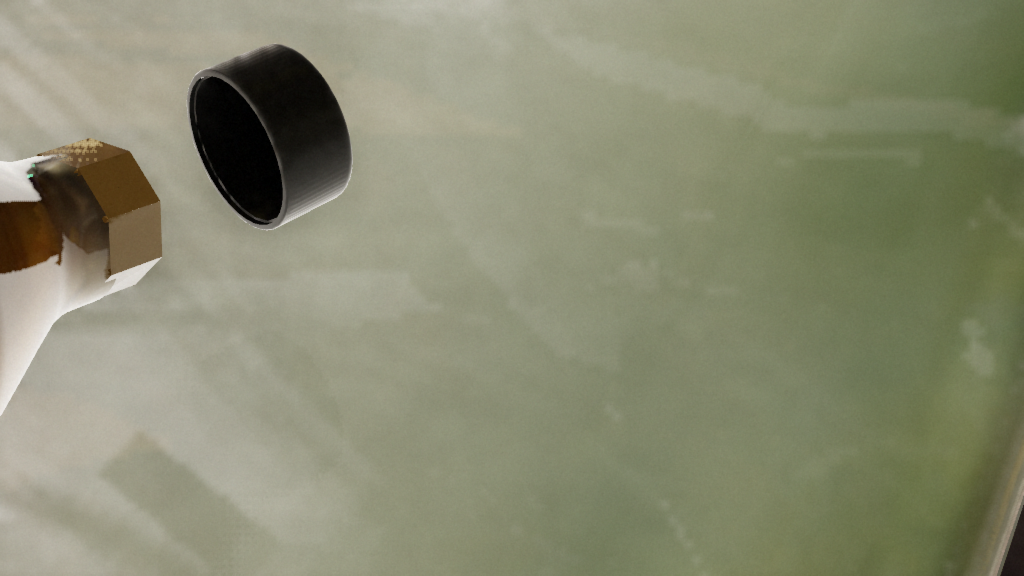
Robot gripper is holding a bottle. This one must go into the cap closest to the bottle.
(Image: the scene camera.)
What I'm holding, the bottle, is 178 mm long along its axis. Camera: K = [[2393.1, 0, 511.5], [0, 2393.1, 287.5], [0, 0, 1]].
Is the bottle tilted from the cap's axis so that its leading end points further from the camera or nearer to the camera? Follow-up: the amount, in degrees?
16° further
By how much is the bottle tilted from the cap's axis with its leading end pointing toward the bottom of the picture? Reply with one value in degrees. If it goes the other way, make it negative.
5
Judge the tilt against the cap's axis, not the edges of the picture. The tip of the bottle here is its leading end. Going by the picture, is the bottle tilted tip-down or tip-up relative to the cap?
tip-down
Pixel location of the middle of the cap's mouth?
[236, 151]
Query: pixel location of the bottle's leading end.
[113, 211]
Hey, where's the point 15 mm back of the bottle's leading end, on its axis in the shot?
[45, 233]
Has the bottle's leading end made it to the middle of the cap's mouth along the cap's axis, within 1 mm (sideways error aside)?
No
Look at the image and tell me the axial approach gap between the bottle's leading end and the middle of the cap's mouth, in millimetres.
25.9
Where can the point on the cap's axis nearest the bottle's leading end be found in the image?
[111, 207]
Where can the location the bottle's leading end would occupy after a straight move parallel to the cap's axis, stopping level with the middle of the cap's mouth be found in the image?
[239, 154]
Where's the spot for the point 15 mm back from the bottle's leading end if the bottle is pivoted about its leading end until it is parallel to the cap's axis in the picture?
[36, 245]
